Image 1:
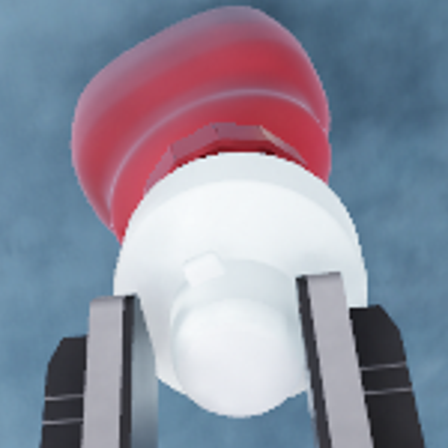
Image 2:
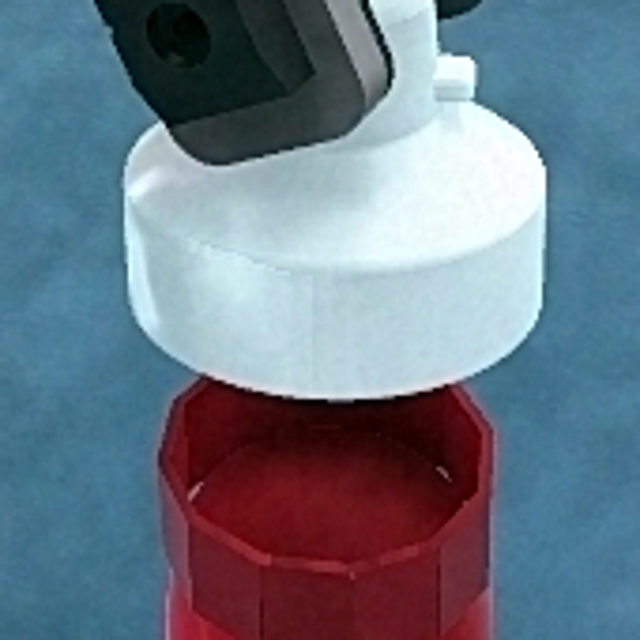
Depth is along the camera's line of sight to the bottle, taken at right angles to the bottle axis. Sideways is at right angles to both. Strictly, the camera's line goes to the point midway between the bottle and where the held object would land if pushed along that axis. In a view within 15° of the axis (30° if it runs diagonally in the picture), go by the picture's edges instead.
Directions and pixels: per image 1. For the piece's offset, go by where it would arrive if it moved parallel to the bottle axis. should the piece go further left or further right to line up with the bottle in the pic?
further right
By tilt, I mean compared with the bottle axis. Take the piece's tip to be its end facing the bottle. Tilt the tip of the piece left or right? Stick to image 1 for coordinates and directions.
Left
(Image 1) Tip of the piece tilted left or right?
Right
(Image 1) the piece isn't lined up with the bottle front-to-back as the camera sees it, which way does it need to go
back, away from the camera
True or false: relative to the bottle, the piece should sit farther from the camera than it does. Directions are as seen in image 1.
True
